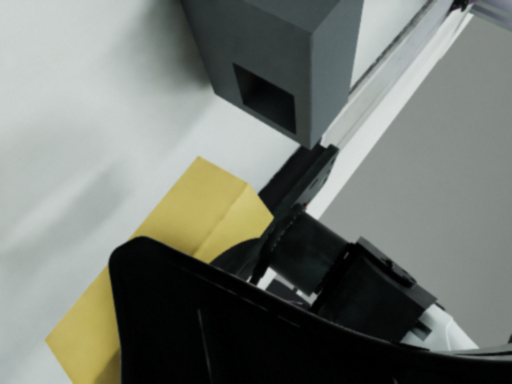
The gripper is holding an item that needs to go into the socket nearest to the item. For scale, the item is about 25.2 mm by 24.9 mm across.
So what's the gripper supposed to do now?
Roll the item 16.6° clockwise, as seen from its rear end. Shift the item 11.5 mm to the left. Then guide it straight in.

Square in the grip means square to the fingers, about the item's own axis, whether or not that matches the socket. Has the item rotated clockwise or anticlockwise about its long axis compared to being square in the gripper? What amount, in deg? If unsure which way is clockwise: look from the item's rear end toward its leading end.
Anticlockwise, 11.8°
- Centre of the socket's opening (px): (265, 100)
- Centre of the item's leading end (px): (237, 186)
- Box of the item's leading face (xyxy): [198, 154, 275, 217]
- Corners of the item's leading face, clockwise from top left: (198, 154), (249, 182), (275, 217), (227, 189)
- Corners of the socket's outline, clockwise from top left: (231, 61), (294, 95), (296, 135), (243, 104)
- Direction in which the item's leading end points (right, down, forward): [0.60, -0.77, 0.21]
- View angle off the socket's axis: 66.1°
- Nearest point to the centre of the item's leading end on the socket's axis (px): (211, 165)
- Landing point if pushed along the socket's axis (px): (289, 121)
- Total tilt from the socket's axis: 0.9°
